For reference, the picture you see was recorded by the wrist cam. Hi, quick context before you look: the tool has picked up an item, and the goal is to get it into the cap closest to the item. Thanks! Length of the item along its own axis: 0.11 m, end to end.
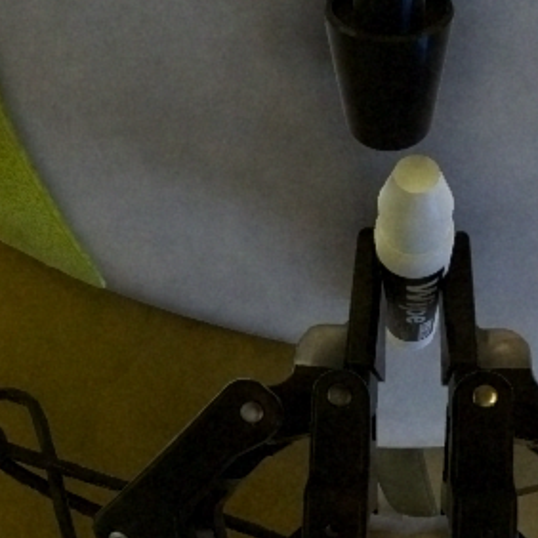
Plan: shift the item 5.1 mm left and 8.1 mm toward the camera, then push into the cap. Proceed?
Not yet. That move goes the wrong way. Swing the item's tail end 4° toward the camera, pivoting on its leading end. Shift the item 5.1 mm left and 8.1 mm away from the camera. Then slide it straight in.
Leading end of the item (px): x=416, y=173
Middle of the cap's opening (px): x=389, y=118
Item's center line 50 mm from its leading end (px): x=412, y=276
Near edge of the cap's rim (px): x=387, y=149
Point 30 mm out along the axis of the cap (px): x=389, y=212
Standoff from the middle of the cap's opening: 5.0 mm
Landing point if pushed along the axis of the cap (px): x=418, y=154
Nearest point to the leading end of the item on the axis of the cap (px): x=389, y=138
